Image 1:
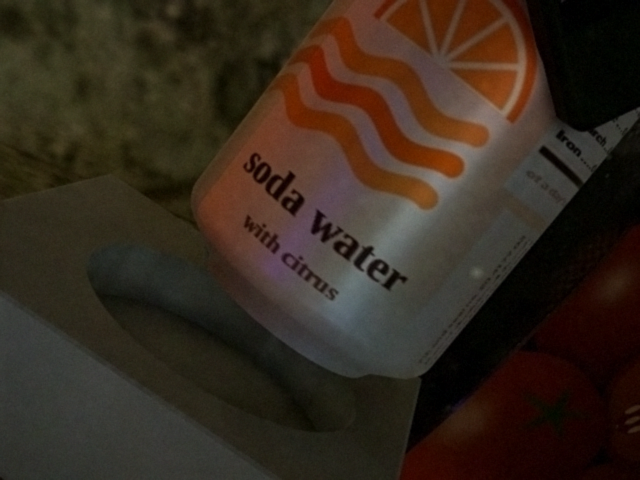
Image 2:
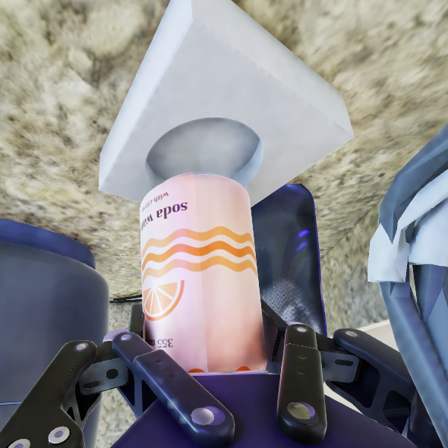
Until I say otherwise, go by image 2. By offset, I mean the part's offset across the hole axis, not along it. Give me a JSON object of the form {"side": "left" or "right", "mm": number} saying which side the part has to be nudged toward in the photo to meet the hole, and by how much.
{"side": "right", "mm": 7.2}

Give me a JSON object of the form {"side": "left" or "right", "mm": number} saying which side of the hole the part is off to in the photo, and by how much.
{"side": "left", "mm": 7.2}

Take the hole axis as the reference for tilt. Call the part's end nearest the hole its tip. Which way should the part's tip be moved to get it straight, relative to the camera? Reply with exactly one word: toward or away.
away

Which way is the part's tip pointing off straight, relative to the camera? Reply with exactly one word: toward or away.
toward

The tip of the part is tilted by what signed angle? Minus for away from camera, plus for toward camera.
+7°

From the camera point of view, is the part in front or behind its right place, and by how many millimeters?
Behind, 5.3 mm

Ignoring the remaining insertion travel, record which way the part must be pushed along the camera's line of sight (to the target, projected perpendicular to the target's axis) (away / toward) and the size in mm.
Toward, 5.3 mm

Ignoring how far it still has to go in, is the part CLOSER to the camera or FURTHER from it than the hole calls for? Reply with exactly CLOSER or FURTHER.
FURTHER
